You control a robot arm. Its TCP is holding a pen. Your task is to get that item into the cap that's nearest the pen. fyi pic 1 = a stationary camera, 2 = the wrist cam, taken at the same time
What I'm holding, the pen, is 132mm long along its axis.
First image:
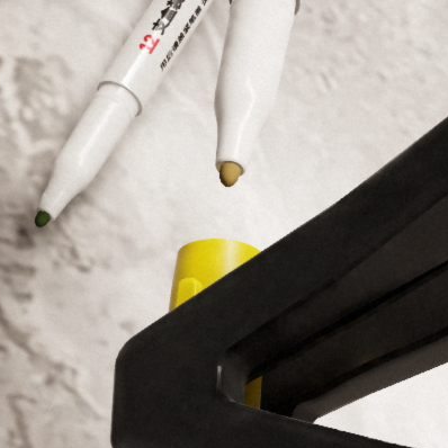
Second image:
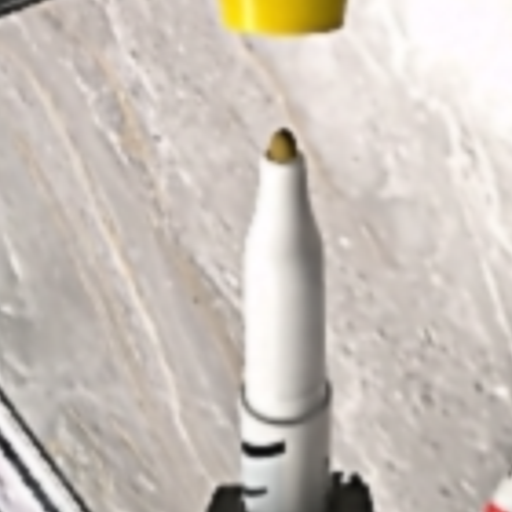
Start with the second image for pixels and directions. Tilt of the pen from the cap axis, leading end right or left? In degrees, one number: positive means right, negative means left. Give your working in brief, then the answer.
Leading end at (283, 129)
30 mm back along its center line: (285, 374)
If it were straight, that would be at (282, 414)
The difference has a component of 2.8 px right
At about 9.68 px/mm, that's 2.8 / 9.68 = 0.3 mm
Its tail end leans asin(0.3 / 30) = 1° that way, so its leading end points left
Answer: -1
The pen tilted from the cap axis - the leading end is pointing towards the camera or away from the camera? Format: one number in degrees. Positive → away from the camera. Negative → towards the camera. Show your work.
Leading end at (283, 129)
30 mm back along its center line: (285, 374)
If it were straight, that would be at (282, 414)
The difference has a component of 33.8 px away from the camera
At about 5.33 px/mm, that's 33.8 / 5.33 = 6.3 mm
Its tail end leans asin(6.3 / 30) = 12° that way, so its leading end points towards the camera
Answer: -12
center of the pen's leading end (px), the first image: (227, 185)
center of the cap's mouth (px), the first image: (221, 256)
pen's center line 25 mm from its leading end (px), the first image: (256, 40)
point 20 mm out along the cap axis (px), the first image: (232, 114)
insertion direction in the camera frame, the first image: [-0.10, 0.94, -0.33]
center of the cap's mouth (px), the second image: (284, 24)
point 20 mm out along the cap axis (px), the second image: (283, 231)
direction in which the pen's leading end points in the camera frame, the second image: [0.05, -0.89, -0.46]
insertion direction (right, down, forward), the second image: [0.03, -0.96, -0.26]
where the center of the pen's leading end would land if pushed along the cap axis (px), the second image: (283, 24)
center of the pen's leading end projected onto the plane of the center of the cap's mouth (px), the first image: (221, 256)
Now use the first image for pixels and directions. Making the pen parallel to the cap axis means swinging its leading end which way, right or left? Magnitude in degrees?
right, 6 degrees
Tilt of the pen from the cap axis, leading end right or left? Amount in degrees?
left, 6 degrees
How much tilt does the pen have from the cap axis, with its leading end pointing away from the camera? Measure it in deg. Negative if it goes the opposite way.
-11
